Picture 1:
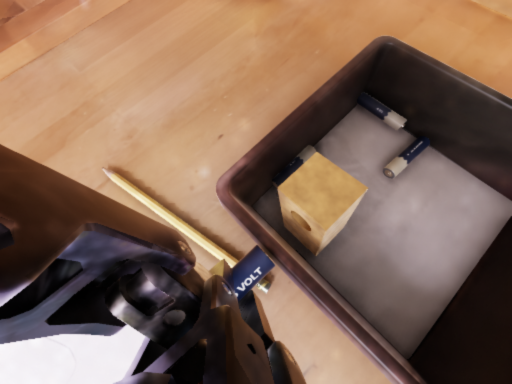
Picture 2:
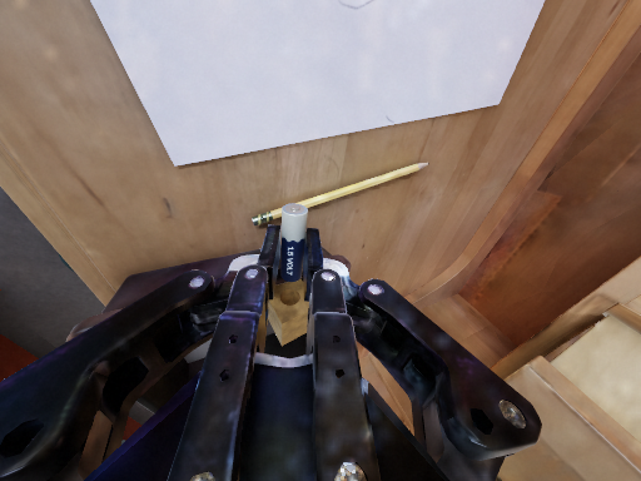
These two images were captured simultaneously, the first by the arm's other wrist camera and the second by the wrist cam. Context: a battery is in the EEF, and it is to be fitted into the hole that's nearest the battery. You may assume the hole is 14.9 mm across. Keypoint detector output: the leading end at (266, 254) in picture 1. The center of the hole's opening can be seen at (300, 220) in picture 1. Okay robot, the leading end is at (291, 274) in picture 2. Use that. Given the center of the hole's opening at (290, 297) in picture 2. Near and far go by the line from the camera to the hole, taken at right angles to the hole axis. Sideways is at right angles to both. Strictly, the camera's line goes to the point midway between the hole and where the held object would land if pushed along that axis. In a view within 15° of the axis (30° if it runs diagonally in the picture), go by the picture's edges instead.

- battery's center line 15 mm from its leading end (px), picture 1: (244, 275)
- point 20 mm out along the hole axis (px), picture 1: (274, 246)
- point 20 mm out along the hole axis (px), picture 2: (290, 278)
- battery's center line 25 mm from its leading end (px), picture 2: (293, 244)
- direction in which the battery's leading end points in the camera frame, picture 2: [-0.11, 0.81, 0.57]
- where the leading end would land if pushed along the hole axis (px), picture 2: (290, 298)
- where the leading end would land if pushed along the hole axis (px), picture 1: (301, 220)
